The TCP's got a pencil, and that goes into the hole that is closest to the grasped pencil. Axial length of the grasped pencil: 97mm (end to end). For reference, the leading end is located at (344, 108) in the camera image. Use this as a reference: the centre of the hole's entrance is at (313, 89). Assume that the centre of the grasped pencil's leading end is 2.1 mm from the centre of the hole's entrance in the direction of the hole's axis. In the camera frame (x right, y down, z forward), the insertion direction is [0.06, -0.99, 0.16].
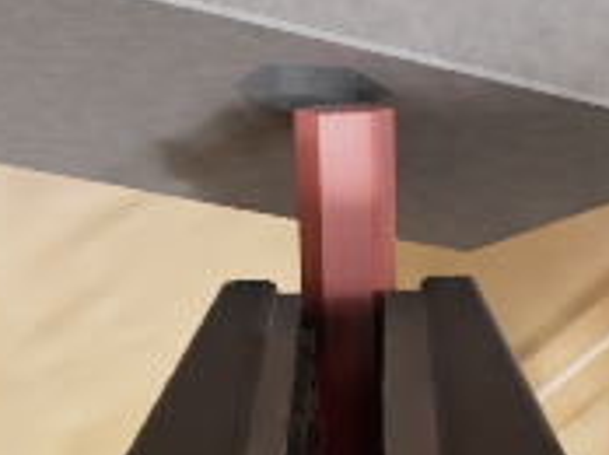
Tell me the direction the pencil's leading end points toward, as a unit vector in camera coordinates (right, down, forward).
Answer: [-0.04, -0.96, -0.27]
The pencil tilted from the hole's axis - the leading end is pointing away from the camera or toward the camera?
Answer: Toward
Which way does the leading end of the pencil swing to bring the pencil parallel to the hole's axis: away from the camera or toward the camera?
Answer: Away
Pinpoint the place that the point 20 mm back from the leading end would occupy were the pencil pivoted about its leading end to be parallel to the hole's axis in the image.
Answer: (329, 363)
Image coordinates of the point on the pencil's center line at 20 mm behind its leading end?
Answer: (349, 360)
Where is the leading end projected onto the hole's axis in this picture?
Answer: (311, 114)
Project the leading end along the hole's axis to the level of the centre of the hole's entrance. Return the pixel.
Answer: (345, 83)
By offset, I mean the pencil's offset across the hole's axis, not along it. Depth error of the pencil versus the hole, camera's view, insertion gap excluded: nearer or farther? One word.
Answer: nearer
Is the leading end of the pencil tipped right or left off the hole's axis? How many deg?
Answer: Left, 4.8 degrees
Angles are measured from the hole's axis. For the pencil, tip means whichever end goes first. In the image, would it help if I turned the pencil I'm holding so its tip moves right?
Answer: Yes
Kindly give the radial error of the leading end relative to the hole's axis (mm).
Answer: 3.2 mm
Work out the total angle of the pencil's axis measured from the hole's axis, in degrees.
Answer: 25.1 degrees
